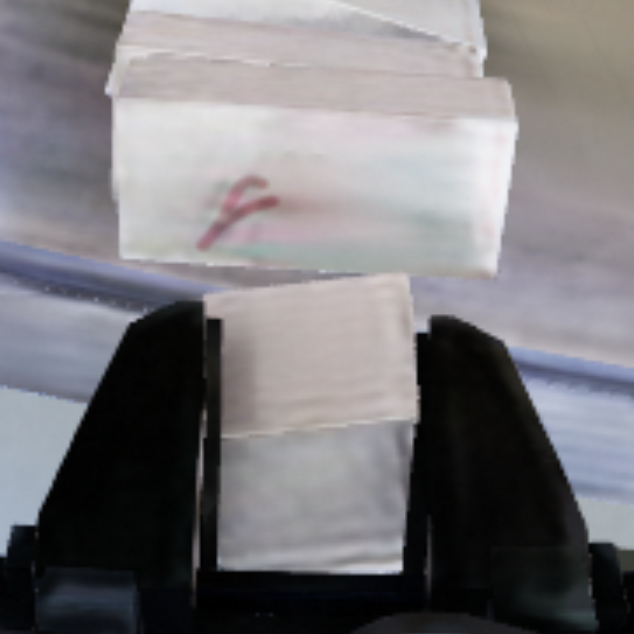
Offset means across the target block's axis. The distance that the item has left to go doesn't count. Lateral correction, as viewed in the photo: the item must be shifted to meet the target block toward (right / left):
Left
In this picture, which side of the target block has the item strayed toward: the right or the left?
It has strayed toward the right.
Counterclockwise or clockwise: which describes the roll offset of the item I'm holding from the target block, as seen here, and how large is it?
Counterclockwise, 11°.
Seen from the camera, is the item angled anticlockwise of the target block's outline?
Yes
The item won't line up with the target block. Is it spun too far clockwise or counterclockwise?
It's spun 11° too far counterclockwise.
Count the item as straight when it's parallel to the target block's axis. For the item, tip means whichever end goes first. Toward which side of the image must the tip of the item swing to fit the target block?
Right
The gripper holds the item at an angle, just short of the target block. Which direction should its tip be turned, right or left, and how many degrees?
Right, 2 degrees
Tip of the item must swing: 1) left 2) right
2
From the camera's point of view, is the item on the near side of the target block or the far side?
The far side.
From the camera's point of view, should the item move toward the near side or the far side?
Toward the near side.
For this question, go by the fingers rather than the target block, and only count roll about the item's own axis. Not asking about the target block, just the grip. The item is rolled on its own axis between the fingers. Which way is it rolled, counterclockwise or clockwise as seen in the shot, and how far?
Counterclockwise, 11°
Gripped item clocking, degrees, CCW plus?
+11°
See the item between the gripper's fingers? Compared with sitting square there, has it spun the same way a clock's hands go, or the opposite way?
It has spun the opposite way to a clock's hands, by 11°.
